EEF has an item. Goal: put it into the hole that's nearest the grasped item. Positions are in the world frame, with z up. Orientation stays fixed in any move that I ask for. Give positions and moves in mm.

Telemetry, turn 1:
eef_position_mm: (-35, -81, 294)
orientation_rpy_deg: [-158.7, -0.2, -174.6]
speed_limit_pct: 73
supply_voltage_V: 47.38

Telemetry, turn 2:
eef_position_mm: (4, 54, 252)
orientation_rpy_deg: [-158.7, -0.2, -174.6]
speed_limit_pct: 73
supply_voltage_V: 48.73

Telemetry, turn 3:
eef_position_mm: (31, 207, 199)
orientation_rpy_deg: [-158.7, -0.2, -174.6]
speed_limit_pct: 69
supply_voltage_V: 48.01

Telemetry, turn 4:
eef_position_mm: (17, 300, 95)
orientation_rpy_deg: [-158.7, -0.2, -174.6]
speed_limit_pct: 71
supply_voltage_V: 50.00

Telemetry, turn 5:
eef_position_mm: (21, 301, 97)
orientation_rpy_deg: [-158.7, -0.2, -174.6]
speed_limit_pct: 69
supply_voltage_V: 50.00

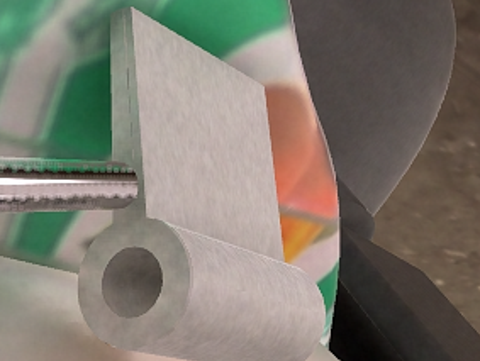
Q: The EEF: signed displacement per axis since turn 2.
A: (17, 247, -155)

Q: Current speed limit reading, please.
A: 69%

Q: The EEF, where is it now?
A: (21, 301, 97)
